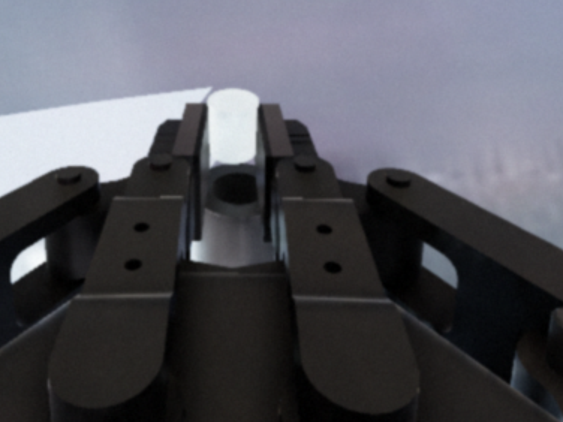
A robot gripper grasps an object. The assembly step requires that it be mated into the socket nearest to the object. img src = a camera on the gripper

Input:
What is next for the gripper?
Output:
Shift the object 0.19 cm right and 0.81 cm closer to the camera. Then guide it straight in.

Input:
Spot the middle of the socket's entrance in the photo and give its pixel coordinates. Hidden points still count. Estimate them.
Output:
(238, 187)

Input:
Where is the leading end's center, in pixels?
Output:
(232, 152)

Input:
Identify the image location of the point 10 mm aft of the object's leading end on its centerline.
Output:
(233, 122)

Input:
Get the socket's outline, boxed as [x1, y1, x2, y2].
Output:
[211, 172, 265, 204]

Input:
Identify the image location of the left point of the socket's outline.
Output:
(211, 187)

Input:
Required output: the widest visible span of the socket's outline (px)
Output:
54

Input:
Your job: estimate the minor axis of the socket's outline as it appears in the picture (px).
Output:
32

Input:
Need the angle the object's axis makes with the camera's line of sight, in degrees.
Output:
58

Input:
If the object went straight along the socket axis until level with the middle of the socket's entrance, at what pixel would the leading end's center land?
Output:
(232, 171)
